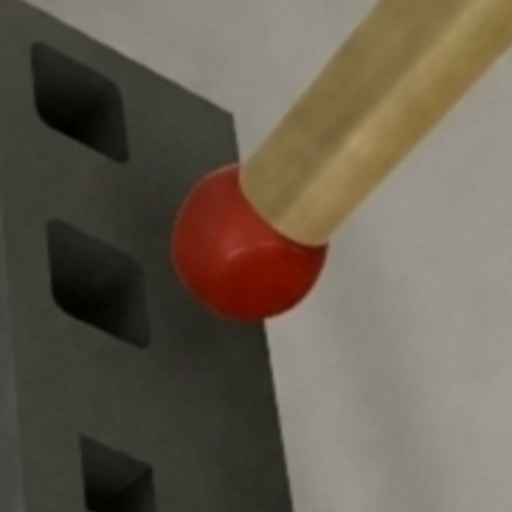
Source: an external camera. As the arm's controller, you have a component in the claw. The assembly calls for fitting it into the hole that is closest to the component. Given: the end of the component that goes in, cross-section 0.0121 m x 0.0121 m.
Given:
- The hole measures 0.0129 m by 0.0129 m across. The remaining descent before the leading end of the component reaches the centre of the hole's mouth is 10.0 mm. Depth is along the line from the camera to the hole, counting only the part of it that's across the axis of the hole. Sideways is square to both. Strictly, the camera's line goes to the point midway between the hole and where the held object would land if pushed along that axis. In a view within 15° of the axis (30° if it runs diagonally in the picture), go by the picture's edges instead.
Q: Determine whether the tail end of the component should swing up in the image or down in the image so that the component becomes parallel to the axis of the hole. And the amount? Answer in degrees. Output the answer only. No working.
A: down, 8°

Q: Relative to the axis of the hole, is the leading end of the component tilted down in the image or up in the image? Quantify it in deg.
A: down, 8°

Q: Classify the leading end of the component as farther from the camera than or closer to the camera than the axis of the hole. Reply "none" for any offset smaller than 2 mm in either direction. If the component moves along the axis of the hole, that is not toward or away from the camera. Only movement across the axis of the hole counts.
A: none

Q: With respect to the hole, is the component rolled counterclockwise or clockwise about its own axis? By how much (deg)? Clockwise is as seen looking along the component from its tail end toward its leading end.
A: clockwise, 1°
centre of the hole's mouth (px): (98, 283)
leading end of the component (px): (211, 285)
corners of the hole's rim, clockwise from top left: (44, 212), (141, 260), (152, 355), (52, 307)
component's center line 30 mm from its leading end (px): (396, 75)
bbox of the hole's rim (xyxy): [44, 212, 152, 355]
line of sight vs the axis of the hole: 57°
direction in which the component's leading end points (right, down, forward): [-0.55, 0.64, 0.53]
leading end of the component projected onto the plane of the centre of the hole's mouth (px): (147, 339)
